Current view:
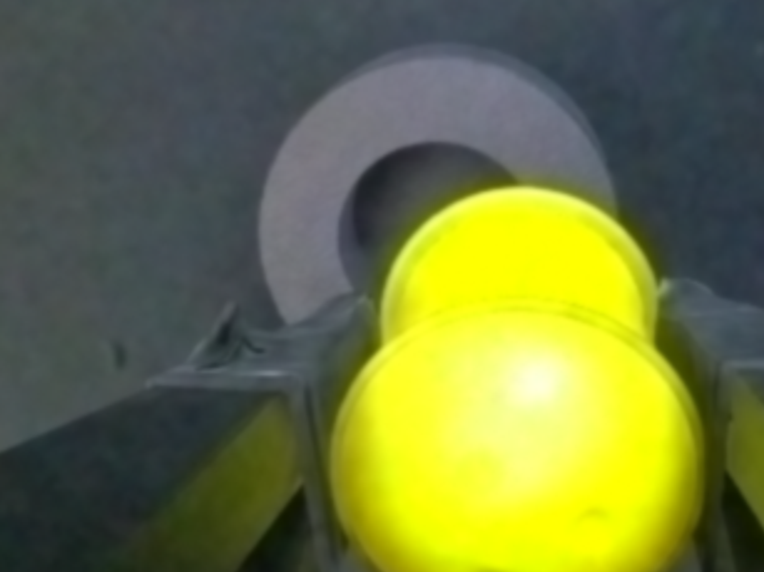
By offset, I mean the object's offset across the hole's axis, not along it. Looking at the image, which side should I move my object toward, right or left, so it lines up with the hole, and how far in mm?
Left, 16 mm
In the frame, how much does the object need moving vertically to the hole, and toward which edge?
8 mm, toward the bottom edge
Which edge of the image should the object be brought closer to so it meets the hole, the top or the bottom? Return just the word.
bottom
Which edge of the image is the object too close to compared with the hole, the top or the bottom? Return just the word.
top
